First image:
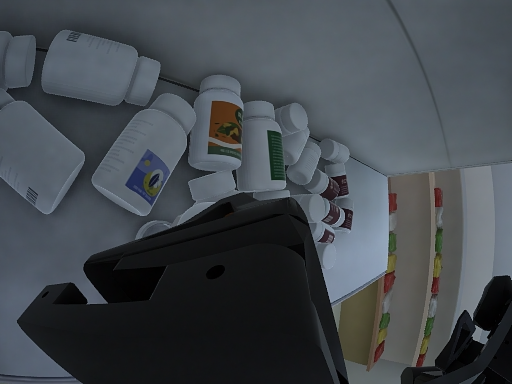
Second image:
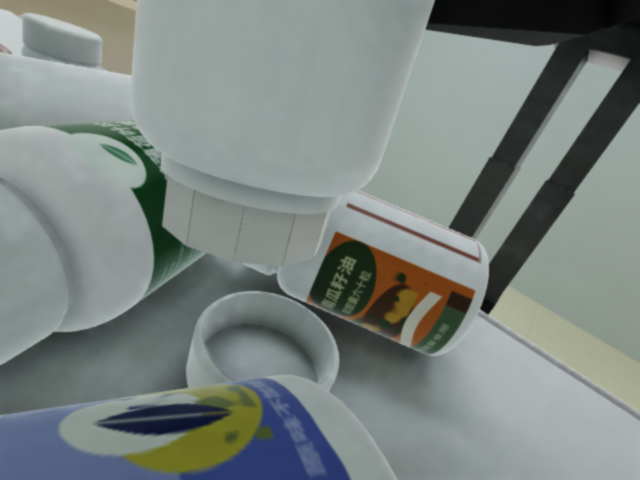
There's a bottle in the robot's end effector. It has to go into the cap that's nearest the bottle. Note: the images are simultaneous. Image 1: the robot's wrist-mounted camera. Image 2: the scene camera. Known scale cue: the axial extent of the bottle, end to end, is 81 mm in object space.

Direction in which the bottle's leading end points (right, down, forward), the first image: [-0.75, 0.04, 0.66]
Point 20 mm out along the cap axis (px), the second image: [295, 278]
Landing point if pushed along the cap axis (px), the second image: [216, 327]
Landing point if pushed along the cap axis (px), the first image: [173, 232]
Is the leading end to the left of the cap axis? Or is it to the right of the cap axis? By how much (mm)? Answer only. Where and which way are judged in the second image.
14.5 mm left
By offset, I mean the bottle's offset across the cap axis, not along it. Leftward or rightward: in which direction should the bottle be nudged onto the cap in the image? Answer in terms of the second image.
Rightward
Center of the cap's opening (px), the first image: [162, 245]
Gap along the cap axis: 30.2 mm
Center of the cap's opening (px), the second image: [272, 336]
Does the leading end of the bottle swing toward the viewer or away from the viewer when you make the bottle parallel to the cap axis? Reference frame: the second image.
Away
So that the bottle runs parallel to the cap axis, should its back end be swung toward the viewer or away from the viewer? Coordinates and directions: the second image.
Toward
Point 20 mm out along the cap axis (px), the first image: [171, 248]
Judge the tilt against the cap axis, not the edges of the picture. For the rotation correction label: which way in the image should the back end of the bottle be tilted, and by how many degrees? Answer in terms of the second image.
Right, 5°
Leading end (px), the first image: [189, 235]
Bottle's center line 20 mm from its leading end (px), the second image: [264, 136]
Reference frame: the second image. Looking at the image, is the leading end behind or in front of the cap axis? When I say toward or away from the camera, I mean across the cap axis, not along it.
In front
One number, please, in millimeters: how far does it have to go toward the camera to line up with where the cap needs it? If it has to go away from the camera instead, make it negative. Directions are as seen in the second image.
-2.8 mm
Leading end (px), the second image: [245, 227]
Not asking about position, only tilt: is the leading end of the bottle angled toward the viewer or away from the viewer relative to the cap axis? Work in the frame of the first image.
Toward
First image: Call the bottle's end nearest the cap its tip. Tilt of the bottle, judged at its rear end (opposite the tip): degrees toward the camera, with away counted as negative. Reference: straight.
-7°
